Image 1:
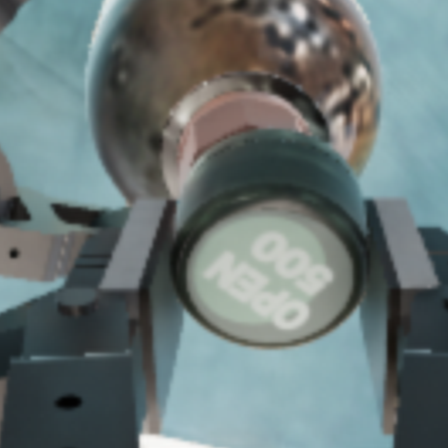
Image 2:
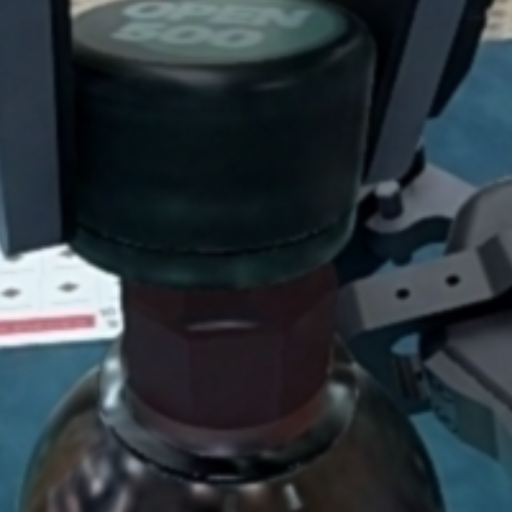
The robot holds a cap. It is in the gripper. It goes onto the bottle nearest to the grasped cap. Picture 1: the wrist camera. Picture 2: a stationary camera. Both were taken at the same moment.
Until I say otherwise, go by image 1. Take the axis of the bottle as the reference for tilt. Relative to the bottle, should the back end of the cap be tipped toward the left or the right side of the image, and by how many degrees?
Toward the right side, 8 degrees
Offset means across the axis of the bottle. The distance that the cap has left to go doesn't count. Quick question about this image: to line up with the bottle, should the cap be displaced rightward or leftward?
It should be displaced leftward.
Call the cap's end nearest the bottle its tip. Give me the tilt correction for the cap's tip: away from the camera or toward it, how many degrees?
Away from the camera, 7°
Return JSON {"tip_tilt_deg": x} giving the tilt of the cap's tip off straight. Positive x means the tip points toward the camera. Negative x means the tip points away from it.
{"tip_tilt_deg": 7}
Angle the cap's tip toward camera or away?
away
